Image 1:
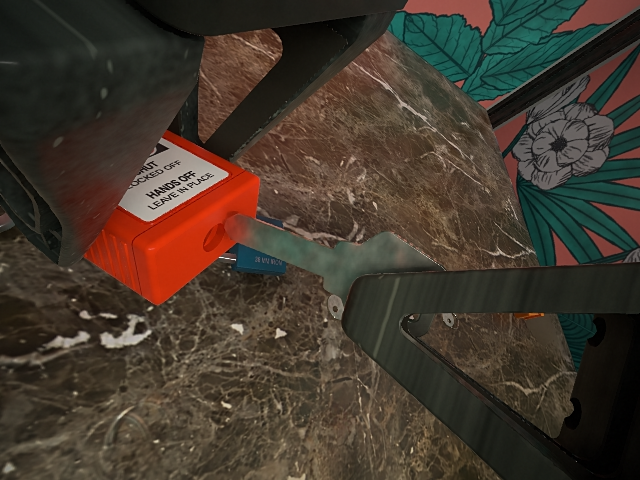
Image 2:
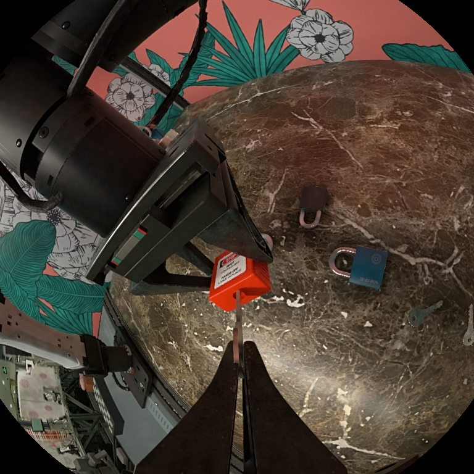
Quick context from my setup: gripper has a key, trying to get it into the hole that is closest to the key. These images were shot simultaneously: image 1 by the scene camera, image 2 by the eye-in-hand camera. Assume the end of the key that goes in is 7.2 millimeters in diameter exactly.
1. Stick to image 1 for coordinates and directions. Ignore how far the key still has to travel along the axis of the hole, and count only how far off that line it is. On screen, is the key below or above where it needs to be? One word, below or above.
above
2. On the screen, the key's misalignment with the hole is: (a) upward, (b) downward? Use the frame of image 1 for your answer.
(a) upward
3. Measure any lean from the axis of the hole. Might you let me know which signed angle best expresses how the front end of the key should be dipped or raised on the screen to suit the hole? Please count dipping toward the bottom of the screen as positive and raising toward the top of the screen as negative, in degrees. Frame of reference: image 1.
-8°
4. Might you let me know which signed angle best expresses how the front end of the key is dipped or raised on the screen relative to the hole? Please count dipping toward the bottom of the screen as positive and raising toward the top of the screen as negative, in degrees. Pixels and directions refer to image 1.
+8°
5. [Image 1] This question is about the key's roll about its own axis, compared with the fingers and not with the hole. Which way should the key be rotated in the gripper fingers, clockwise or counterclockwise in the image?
Clockwise
